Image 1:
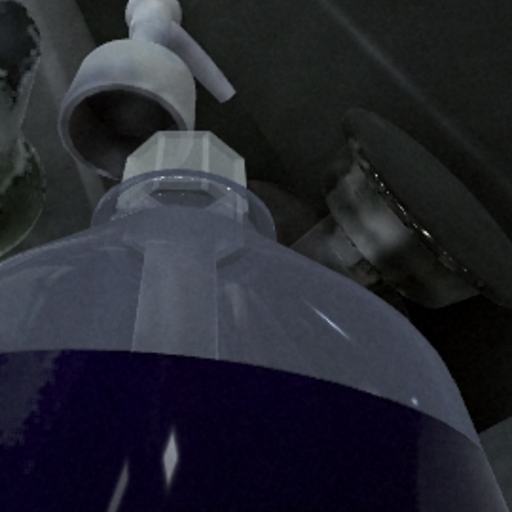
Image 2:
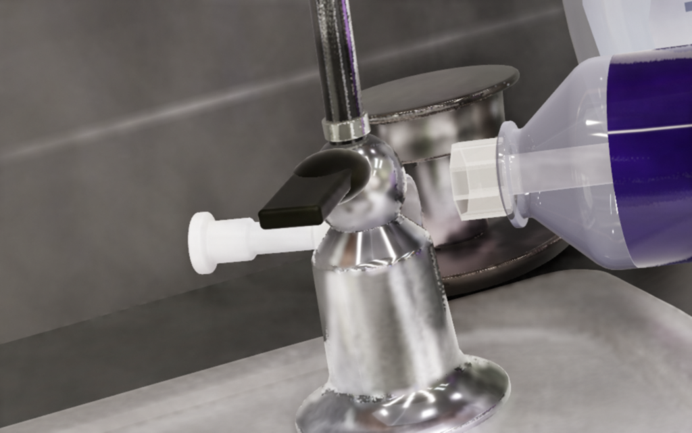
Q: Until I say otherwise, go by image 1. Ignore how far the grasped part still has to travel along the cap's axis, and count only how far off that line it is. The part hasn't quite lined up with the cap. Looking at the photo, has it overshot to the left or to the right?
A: It has overshot to the right.
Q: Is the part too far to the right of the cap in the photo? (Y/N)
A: Y
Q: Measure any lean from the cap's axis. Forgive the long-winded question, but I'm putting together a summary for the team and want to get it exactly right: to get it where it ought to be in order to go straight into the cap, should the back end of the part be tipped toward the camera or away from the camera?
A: Away
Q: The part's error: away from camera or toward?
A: Toward the camera.
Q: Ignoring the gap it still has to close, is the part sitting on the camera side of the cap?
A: Yes
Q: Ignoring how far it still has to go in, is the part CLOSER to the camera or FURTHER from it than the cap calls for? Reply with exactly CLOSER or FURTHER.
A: CLOSER
